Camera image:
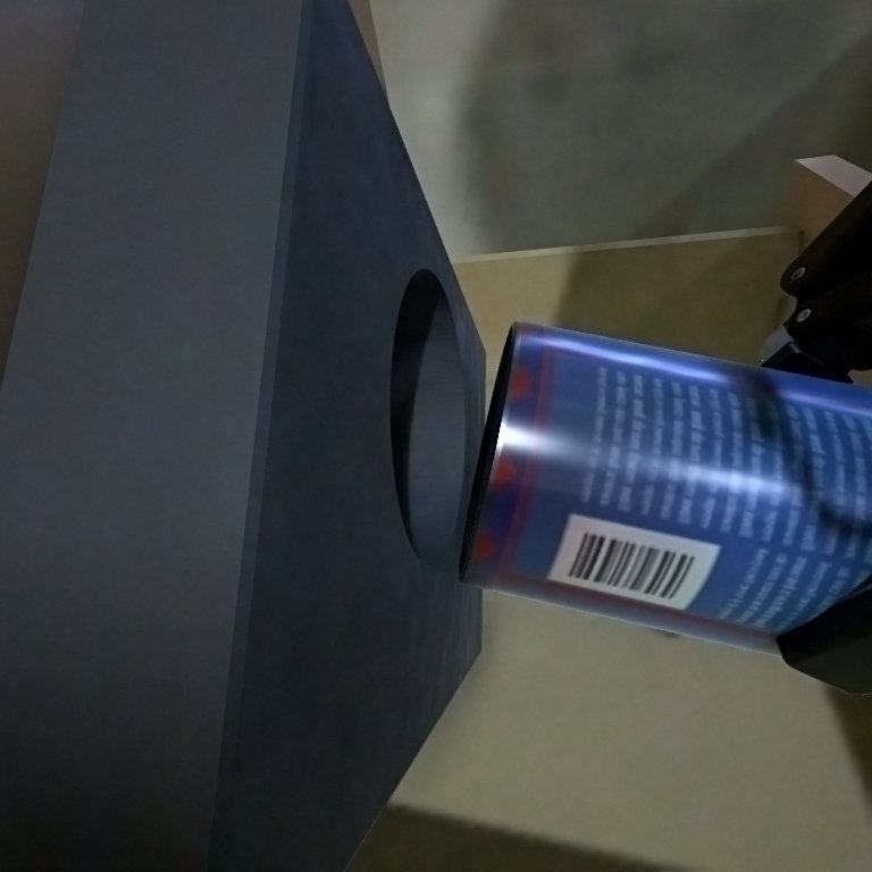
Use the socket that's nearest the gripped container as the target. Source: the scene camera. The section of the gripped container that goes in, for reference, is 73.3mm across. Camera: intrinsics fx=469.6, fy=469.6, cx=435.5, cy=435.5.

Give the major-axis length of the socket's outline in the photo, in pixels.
298 px
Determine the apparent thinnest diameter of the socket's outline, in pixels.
74 px
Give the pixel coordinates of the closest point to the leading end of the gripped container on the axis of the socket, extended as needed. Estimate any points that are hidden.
(477, 418)
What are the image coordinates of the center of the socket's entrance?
(438, 419)
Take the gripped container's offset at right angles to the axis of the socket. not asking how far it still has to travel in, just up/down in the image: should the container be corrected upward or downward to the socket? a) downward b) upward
b
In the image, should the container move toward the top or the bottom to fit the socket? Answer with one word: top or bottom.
top
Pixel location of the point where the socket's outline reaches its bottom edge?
(440, 561)
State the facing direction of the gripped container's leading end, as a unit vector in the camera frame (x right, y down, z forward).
[-0.98, -0.21, 0.07]
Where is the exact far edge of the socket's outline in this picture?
(464, 422)
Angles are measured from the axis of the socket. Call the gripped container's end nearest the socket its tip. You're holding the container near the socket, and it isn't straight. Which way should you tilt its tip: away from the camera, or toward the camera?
away
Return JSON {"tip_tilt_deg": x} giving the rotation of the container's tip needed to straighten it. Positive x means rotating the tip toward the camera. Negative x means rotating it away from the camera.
{"tip_tilt_deg": -10}
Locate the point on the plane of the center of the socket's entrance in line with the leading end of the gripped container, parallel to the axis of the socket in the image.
(447, 450)
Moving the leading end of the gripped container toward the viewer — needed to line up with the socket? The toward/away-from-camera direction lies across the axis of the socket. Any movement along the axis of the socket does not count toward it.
yes
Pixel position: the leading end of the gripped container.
(484, 450)
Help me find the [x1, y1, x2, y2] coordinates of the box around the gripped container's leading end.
[457, 320, 513, 582]
